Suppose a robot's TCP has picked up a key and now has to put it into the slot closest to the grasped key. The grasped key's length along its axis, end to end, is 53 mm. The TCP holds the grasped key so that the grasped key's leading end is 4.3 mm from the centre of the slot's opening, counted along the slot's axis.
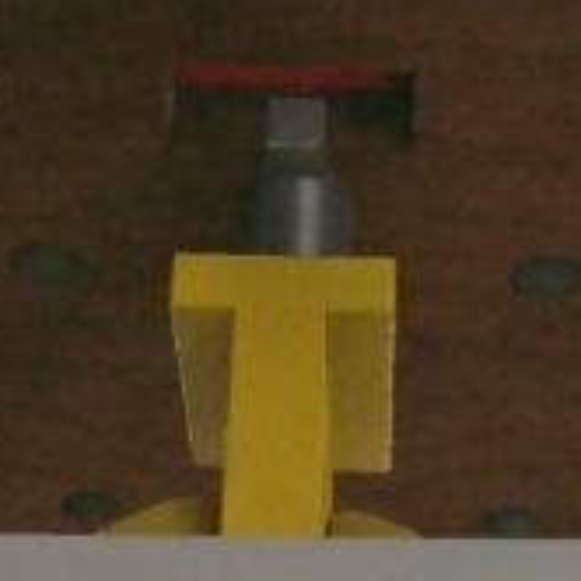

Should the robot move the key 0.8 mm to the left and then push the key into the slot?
No. Swing the key's rear end 5.5° nearer to the camera, pivoting on its leading end. Then make that move, and guide it straight in.
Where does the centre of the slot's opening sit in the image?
(289, 108)
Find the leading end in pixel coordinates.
(297, 159)
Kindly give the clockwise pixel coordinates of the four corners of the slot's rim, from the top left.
(160, 65), (417, 71), (413, 150), (168, 144)
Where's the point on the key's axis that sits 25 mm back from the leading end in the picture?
(282, 480)
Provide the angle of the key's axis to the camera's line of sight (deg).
57.3°
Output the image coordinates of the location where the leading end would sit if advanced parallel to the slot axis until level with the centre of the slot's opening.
(300, 112)
